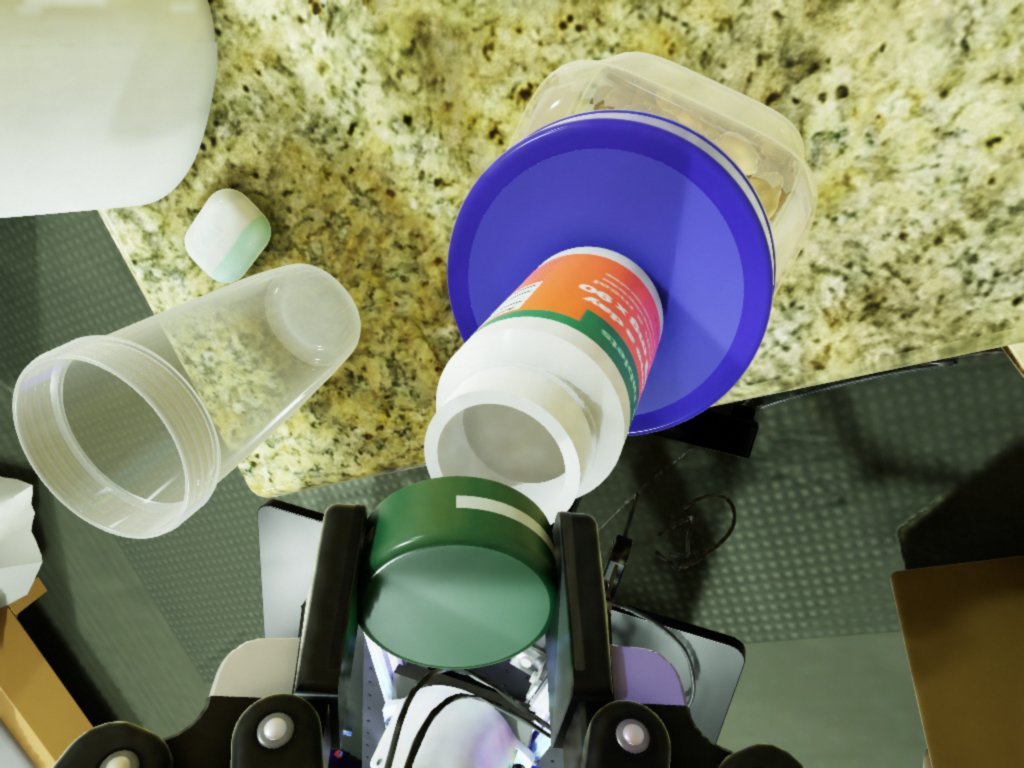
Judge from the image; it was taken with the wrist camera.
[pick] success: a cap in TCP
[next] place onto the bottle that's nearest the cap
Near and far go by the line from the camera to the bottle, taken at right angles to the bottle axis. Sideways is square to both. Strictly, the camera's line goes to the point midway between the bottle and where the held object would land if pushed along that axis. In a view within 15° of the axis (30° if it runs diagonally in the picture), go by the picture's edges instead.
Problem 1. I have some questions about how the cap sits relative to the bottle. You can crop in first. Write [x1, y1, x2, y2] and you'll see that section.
[260, 240, 690, 670]
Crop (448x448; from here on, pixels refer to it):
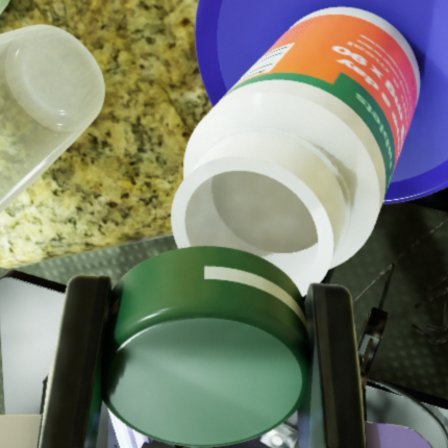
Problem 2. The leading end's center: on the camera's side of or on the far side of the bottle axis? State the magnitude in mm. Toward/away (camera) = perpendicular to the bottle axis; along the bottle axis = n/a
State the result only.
2.4 mm to the far side
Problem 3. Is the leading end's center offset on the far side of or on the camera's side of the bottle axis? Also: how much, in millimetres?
2.4 mm to the far side
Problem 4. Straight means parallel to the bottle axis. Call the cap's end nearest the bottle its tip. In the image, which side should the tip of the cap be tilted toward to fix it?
Right
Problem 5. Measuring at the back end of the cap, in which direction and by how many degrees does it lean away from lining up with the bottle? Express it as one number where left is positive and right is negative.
-21.9°
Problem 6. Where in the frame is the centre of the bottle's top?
(250, 233)
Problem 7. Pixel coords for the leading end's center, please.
(206, 320)
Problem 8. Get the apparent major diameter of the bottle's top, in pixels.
171
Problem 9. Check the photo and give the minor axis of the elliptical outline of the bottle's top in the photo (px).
138
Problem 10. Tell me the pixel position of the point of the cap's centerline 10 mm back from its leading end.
(205, 362)
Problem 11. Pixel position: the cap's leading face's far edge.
(169, 381)
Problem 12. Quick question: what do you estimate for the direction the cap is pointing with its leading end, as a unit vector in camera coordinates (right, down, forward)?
[-0.05, -0.57, 0.82]
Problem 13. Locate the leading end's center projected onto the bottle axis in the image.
(203, 308)
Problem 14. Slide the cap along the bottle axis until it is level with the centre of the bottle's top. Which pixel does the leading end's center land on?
(251, 244)
